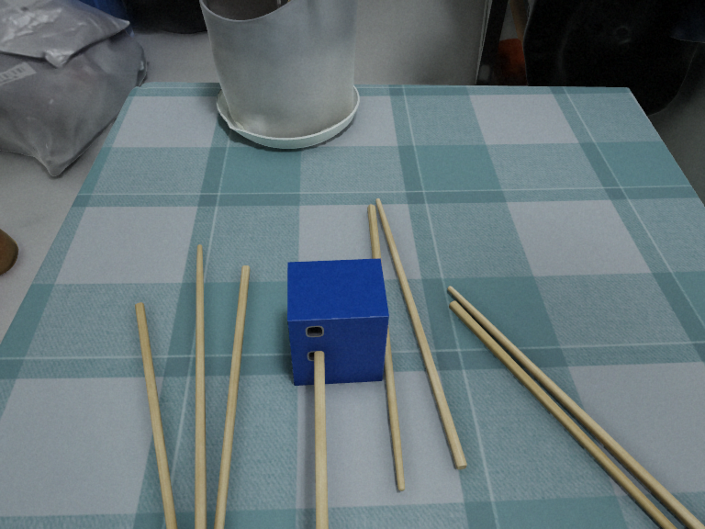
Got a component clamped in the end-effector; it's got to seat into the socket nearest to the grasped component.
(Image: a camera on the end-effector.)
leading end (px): (319, 354)
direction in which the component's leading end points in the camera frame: [-0.06, -0.64, 0.77]
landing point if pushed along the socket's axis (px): (318, 350)
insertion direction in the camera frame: [-0.07, -0.72, 0.69]
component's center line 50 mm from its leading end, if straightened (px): (322, 447)
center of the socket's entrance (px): (315, 356)

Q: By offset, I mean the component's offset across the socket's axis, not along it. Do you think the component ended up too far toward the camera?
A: Yes

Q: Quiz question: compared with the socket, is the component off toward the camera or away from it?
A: Toward it
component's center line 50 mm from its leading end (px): (320, 440)

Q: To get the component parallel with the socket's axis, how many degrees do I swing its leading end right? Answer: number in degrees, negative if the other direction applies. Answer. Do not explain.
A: -1

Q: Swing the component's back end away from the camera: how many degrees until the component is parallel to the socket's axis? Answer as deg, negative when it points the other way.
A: 7
